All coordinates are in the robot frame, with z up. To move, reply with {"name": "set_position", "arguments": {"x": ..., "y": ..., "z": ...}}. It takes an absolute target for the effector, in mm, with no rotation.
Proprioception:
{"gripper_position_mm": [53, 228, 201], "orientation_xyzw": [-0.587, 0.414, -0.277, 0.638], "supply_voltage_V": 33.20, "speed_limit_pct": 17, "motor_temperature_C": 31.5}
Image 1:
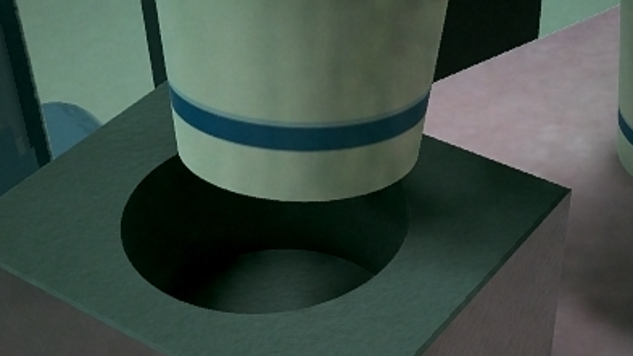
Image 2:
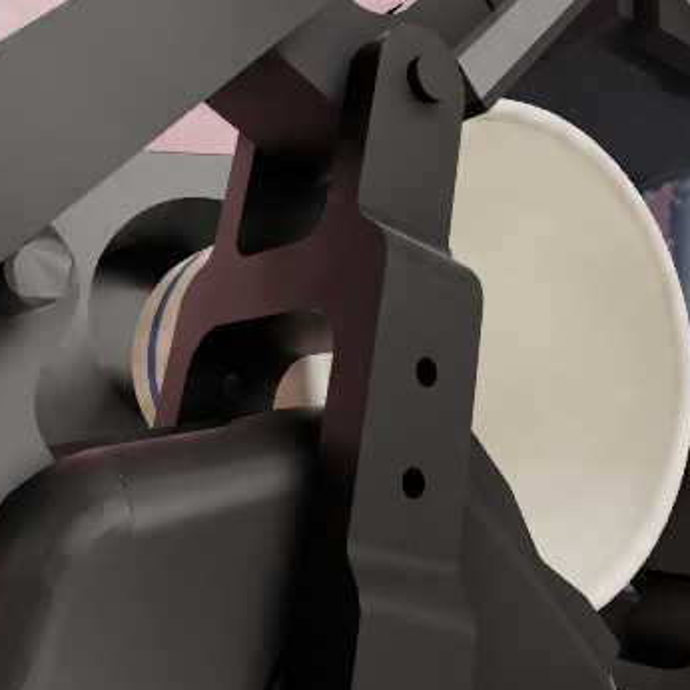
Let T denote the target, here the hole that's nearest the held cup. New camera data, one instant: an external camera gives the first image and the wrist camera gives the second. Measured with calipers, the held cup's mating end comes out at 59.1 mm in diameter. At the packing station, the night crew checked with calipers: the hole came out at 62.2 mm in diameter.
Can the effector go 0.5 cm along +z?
{"name": "set_position", "arguments": {"x": 53, "y": 228, "z": 206}}
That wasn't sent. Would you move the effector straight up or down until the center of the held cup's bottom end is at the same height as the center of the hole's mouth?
{"name": "set_position", "arguments": {"x": 53, "y": 228, "z": 191}}
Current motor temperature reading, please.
31.5 C
